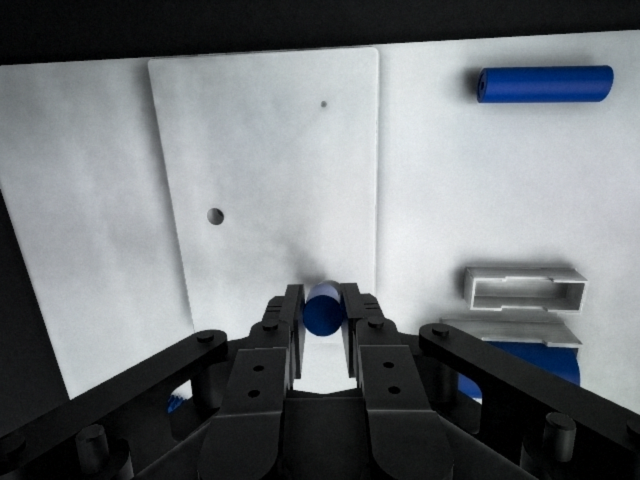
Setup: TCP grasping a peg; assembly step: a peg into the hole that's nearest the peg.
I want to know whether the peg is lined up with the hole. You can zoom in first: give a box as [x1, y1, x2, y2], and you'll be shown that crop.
[210, 250, 400, 440]
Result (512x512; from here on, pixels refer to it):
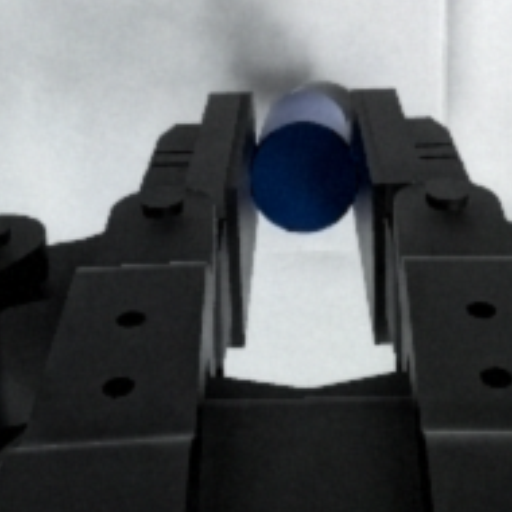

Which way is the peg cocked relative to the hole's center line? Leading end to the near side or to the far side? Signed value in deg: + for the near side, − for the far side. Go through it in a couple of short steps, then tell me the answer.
If it were straight, the peg would be seen about 30° from end-on
It's seen about 8° from end-on
Its back end leans 30 - 8 = 22° to the near side, so its leading end points to the far side
=> -22

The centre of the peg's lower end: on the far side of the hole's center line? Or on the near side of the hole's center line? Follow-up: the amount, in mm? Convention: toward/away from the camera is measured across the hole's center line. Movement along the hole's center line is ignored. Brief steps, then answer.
Leading end at (305, 131), hole at (322, 119)
Gap along the axis ≈ 8.1 mm
Pushed straight in, it lands at (309, 112)
Its miss has a component of 4.9 px to the near side
Scale that way ≈ 4.43 px/mm
Offset = 4.9 / 4.43 = 1.1 mm
=> Near side, 1.1 mm
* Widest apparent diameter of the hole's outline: 84 px
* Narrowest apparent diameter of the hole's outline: 74 px
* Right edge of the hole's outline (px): (364, 128)
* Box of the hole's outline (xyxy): [280, 82, 364, 156]
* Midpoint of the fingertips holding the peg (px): (304, 166)
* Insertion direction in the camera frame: [0.12, -0.34, 0.93]
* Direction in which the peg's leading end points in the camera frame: [0.01, 0.03, 1.00]
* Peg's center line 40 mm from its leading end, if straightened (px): (277, 257)
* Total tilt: 22 degrees
